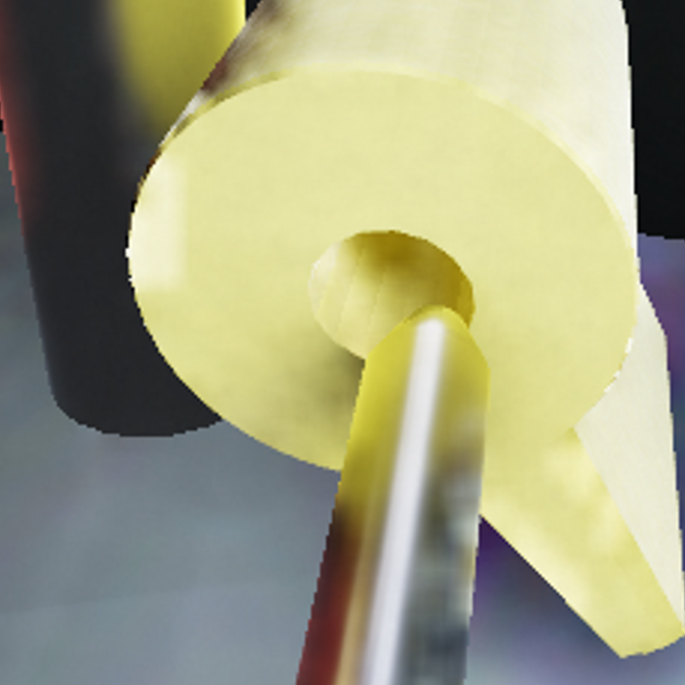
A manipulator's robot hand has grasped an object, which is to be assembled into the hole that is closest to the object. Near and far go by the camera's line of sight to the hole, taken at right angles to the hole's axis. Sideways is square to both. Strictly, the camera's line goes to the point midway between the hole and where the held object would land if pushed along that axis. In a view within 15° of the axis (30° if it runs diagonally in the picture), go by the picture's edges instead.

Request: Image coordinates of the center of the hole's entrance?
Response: x=392, y=300
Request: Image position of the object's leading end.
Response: x=435, y=328
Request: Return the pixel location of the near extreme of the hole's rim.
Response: x=407, y=232
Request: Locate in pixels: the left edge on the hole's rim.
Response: x=308, y=280
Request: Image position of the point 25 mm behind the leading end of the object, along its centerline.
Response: x=389, y=629
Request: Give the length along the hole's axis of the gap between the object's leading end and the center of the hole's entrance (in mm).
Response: 3.0 mm
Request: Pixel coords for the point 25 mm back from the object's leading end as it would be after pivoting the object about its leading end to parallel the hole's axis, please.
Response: x=378, y=608
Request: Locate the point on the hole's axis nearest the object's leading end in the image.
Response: x=386, y=324
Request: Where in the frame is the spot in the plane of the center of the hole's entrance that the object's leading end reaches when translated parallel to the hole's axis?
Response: x=440, y=304
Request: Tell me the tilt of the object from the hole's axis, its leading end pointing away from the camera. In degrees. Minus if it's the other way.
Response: -4
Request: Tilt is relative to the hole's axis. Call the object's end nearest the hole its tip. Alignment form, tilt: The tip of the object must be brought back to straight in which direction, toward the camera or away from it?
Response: The tip must be brought back 4° away from the camera.
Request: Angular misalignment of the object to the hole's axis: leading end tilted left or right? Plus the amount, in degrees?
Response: left, 2 degrees
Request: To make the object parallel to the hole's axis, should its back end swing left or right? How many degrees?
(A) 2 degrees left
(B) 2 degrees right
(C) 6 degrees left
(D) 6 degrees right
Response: A
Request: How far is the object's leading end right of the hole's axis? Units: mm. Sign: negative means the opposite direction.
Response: +3.1
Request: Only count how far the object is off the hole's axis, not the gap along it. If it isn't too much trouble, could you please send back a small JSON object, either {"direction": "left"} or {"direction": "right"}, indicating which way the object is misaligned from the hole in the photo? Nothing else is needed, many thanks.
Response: {"direction": "right"}
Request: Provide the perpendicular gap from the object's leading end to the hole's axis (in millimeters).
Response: 3.2 mm
